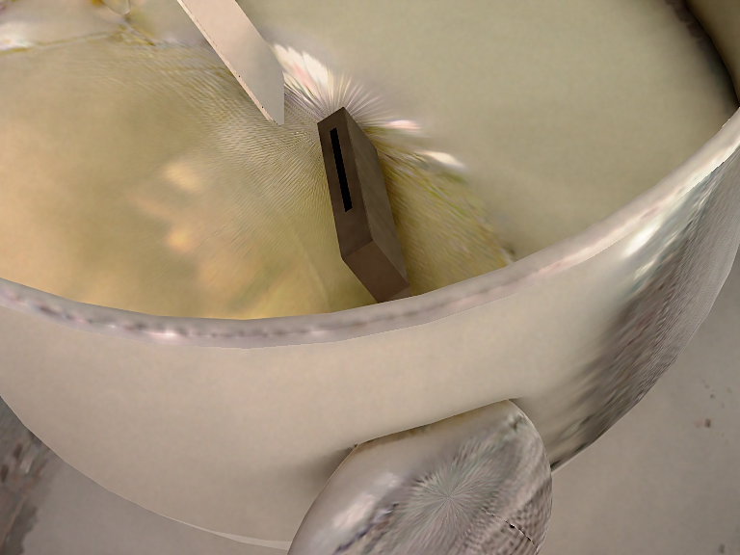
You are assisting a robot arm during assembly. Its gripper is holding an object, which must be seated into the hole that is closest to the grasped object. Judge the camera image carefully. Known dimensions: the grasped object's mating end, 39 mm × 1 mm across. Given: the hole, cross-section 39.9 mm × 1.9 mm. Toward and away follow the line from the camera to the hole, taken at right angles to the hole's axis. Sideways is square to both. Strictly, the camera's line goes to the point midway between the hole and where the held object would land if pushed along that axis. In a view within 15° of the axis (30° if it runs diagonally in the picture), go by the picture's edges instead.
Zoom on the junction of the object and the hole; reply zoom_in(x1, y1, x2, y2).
zoom_in(60, 0, 430, 370)
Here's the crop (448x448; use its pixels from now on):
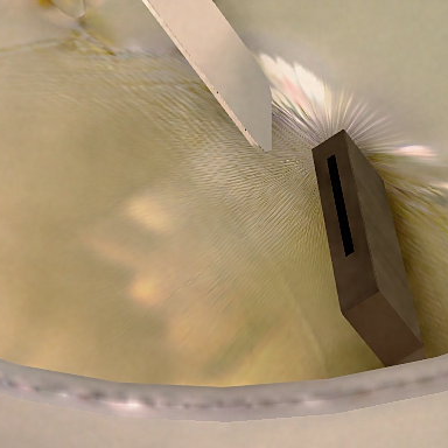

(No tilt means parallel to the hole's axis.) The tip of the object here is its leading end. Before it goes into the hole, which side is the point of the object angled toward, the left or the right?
It's angled toward the left.

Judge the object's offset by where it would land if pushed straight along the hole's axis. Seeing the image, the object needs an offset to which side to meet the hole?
The right

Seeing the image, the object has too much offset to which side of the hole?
The left

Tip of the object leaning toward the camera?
Yes

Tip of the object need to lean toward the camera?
No

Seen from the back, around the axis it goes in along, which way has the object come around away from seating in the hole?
Clockwise

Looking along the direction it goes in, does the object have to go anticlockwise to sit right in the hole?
Yes

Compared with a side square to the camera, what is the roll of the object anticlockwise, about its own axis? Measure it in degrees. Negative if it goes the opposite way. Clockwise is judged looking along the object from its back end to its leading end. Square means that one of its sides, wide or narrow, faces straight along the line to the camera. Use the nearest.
-16

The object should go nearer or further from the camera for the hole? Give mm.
Nearer, 33.6 mm.

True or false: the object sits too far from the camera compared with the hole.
True

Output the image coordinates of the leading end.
[270, 123]

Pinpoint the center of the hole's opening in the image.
[339, 203]

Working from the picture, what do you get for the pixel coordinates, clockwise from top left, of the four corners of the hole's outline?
[326, 159], [334, 154], [354, 251], [345, 256]

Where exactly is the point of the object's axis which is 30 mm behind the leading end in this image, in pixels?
[188, 12]

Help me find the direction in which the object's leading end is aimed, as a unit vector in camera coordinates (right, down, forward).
[0.53, 0.70, 0.48]

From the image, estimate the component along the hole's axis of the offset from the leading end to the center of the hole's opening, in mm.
8.2 mm

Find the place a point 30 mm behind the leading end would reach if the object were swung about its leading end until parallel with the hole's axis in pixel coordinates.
[185, 16]

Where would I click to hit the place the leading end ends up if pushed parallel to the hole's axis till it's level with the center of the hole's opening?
[292, 150]

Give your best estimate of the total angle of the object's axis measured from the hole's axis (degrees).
3°
